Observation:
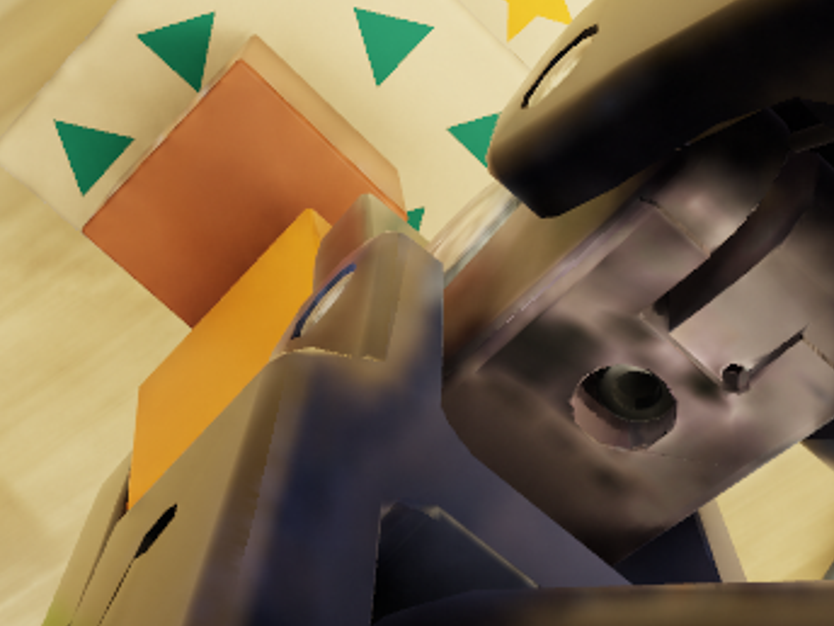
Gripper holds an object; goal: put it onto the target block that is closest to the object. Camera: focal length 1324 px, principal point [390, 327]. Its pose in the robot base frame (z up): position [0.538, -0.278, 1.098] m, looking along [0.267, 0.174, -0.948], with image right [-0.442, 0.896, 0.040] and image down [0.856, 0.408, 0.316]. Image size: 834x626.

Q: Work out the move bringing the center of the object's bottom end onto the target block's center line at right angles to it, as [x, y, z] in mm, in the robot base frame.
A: [-7.9, -12.2, 0.0]
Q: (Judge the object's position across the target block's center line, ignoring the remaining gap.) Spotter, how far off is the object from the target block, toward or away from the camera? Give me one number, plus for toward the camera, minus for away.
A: -11 mm
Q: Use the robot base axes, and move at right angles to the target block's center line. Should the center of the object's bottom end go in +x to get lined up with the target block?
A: no
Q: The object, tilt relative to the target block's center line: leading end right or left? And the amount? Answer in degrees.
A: left, 5.9°
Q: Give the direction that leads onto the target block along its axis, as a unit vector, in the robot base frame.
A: [0.00, 0.00, -1.00]
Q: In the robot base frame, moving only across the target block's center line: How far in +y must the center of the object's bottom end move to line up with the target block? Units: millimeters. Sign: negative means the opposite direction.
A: -12
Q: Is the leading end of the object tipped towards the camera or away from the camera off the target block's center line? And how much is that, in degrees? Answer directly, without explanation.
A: towards, 3.0°
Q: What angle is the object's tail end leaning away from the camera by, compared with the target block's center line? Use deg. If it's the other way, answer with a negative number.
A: 3.0
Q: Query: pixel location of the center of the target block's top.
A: [245, 225]
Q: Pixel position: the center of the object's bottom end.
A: [315, 374]
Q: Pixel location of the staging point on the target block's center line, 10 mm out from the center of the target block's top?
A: [238, 250]
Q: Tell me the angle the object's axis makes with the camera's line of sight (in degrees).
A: 24.6°
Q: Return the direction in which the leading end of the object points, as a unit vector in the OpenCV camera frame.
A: [-0.13, -0.38, 0.92]
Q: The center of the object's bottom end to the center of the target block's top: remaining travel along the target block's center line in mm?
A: Unclear when looking along the axis: probably 8 to 23 mm. A side view would settle it.
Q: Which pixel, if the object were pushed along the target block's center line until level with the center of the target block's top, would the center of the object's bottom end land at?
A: [317, 335]
